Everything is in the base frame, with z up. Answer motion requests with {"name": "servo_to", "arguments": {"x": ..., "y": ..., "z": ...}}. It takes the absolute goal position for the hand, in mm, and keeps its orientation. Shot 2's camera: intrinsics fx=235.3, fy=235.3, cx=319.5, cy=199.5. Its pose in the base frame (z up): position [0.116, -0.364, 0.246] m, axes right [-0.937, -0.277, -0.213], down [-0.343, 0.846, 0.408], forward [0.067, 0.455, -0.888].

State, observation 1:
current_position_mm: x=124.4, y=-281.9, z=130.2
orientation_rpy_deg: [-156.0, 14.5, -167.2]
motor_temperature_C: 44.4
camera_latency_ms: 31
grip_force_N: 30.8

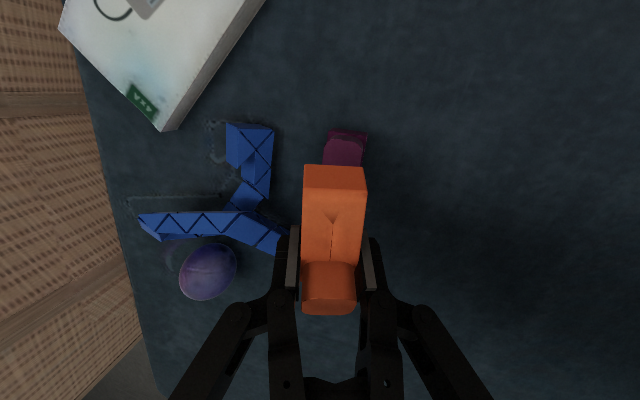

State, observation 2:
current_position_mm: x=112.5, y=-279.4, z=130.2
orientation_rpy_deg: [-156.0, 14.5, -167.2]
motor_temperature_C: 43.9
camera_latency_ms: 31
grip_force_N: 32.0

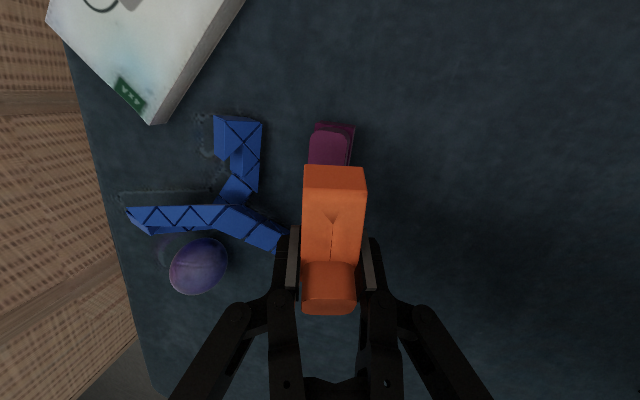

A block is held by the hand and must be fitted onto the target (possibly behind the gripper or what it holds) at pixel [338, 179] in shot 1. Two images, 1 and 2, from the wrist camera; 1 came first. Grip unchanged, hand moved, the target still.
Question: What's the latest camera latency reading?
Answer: 31 ms
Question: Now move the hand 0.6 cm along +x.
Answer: {"name": "servo_to", "arguments": {"x": 118.5, "y": -279.4, "z": 130.2}}
